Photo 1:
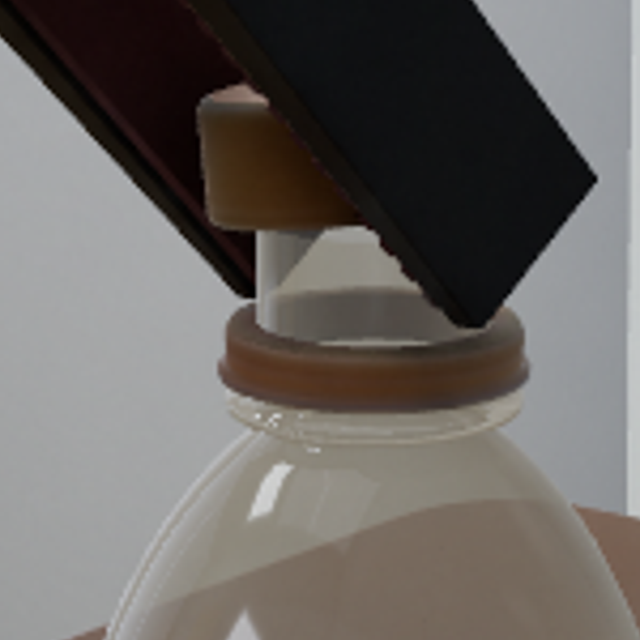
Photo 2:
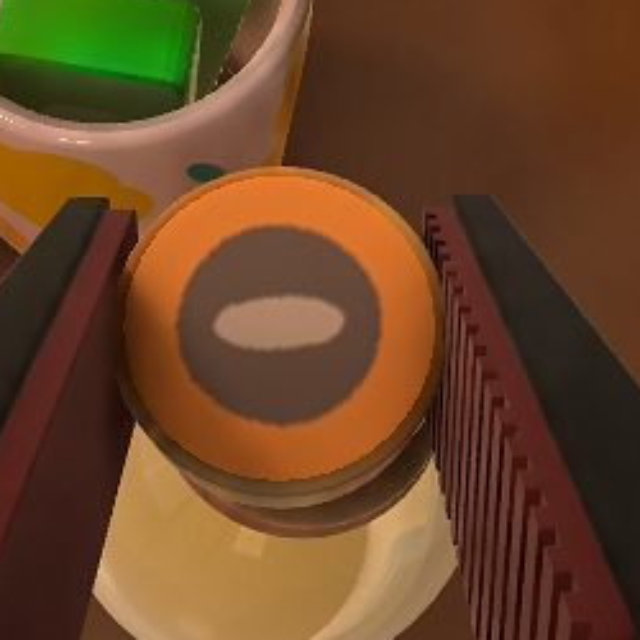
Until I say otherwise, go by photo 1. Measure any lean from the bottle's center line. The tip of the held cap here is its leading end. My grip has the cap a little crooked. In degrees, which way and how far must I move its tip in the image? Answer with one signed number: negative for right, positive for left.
7°
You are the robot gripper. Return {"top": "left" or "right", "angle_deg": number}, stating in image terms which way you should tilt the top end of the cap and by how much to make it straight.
{"top": "right", "angle_deg": 7}
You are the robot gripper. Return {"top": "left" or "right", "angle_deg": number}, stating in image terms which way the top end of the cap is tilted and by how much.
{"top": "left", "angle_deg": 7}
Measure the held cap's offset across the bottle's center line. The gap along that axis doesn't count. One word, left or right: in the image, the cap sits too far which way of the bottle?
left
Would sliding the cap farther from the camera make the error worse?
Yes
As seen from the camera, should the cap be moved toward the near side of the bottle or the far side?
near
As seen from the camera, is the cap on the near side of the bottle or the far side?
far
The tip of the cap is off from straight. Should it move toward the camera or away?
away
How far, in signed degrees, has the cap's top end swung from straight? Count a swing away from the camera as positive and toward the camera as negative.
+3°
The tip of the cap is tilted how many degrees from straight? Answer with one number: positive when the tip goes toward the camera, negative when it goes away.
+3°
